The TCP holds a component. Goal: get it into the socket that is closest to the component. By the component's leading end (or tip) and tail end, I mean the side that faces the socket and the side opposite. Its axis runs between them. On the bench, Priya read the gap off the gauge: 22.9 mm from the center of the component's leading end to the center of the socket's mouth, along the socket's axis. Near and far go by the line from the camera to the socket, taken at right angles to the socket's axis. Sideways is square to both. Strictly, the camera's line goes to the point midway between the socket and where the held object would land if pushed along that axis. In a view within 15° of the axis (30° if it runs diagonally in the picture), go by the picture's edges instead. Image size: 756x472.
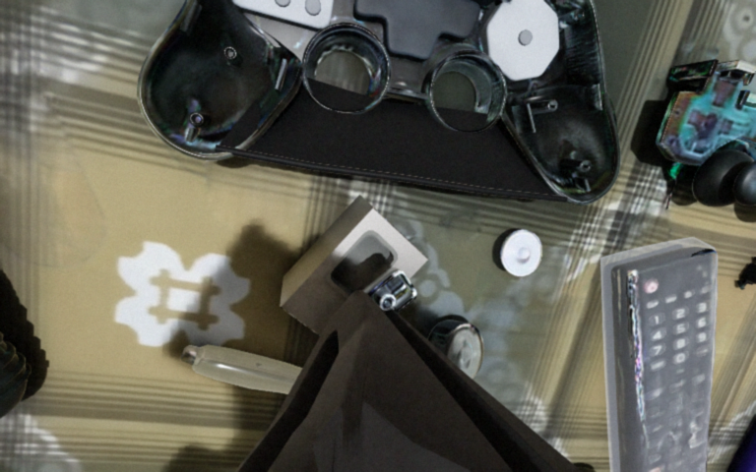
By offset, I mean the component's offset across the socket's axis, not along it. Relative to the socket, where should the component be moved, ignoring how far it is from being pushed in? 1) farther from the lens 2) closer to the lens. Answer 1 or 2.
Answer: 2
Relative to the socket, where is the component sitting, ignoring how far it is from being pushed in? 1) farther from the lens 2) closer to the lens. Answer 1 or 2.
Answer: 1
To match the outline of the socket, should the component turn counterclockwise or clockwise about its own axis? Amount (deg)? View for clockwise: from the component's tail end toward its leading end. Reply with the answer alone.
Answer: Counterclockwise, 13°
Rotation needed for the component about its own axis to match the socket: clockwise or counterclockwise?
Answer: Counterclockwise
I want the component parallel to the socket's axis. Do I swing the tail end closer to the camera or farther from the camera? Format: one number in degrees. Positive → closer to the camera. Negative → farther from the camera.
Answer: -3
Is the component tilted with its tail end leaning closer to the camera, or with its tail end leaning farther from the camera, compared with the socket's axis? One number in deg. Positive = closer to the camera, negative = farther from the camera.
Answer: 3
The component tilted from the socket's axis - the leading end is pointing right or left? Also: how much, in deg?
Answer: Left, 9°
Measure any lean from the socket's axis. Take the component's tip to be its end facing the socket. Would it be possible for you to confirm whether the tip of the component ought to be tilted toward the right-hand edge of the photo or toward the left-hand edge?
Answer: It ought to be tilted toward the right-hand edge.
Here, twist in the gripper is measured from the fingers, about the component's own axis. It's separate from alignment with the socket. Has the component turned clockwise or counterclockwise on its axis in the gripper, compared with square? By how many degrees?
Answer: Clockwise, 20°
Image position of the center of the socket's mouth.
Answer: (362, 267)
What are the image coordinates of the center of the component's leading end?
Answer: (378, 297)
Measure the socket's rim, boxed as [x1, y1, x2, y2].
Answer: [326, 231, 398, 301]
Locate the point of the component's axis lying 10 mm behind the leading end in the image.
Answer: (389, 307)
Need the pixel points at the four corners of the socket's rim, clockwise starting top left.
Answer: (369, 231), (398, 257), (356, 301), (326, 277)
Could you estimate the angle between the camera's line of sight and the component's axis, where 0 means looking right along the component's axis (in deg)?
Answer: 25°
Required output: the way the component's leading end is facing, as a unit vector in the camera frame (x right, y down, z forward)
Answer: [-0.31, -0.14, 0.94]
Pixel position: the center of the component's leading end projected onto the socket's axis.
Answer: (375, 292)
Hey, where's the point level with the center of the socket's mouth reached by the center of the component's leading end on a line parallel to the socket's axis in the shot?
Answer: (365, 271)
